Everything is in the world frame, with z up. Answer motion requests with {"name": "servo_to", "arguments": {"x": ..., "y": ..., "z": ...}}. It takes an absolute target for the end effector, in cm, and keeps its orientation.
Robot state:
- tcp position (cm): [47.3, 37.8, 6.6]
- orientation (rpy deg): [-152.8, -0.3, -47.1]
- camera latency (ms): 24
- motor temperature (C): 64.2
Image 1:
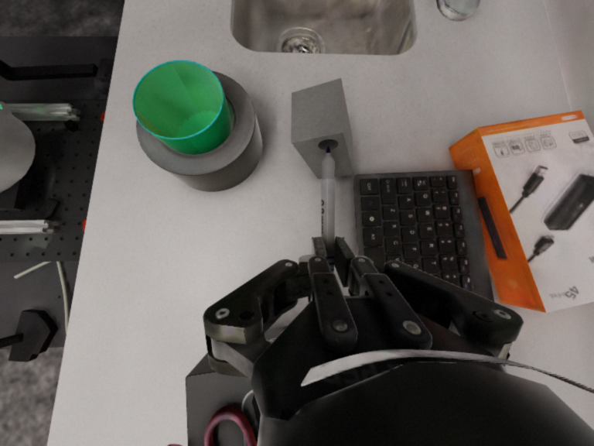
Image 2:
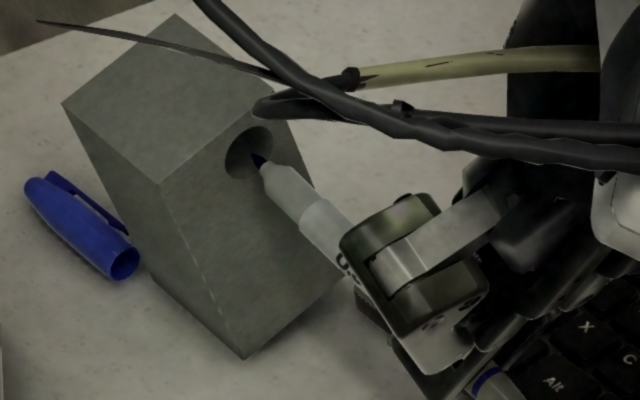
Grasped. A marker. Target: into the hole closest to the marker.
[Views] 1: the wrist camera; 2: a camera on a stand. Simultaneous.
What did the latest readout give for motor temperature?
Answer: 64.2 C

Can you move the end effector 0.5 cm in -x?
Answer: {"name": "servo_to", "arguments": {"x": 46.8, "y": 37.8, "z": 6.6}}
